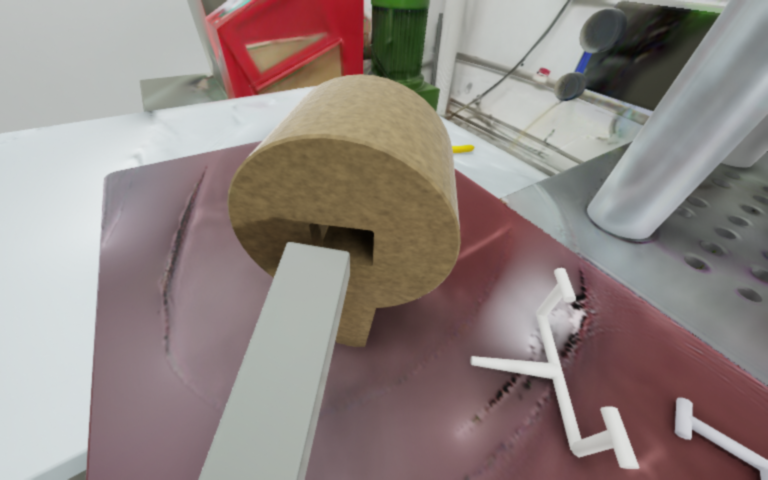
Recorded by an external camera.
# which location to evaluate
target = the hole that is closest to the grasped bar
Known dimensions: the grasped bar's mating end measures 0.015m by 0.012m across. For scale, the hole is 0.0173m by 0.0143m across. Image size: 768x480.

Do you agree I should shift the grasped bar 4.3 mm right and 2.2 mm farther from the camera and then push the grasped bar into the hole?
No. Swing the grasped bar's rear end 3° left and 12° closer to the camera, pivoting on its leading end. Twist it 5° counterclockwise, as seen from its rear end. Then make that move, and guide it straight in.
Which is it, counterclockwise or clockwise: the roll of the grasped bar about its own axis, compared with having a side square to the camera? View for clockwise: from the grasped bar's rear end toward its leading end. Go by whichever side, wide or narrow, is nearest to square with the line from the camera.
Counterclockwise
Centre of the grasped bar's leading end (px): (321, 257)
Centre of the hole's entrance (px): (342, 245)
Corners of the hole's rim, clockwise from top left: (308, 222), (374, 230), (372, 266), (315, 259)
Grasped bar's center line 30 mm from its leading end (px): (282, 391)
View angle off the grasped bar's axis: 64°
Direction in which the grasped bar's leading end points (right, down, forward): [0.14, -0.84, 0.53]
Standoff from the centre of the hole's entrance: 8.0 mm
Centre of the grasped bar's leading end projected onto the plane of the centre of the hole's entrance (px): (329, 235)
